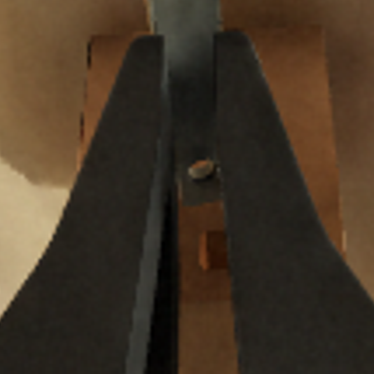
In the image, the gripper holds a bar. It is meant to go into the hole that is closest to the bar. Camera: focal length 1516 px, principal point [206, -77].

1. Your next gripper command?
Twist the bar 15° clockwise, as seen from its rear end. Shift the bar 4 mm right and 2 mm toward the camera. Then guide it straight in.
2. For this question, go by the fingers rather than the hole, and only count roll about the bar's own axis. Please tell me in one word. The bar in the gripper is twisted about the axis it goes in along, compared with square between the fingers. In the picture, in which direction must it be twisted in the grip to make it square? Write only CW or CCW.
CW
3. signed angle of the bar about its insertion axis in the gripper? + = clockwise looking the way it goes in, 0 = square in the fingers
-14°
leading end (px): [206, 197]
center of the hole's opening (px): [246, 248]
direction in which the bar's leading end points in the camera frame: [0.07, 0.82, 0.57]
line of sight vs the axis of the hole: 43°
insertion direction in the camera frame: [0.05, 0.82, 0.56]
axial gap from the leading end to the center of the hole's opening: 7 mm
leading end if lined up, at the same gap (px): [244, 205]
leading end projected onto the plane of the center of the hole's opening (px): [209, 241]
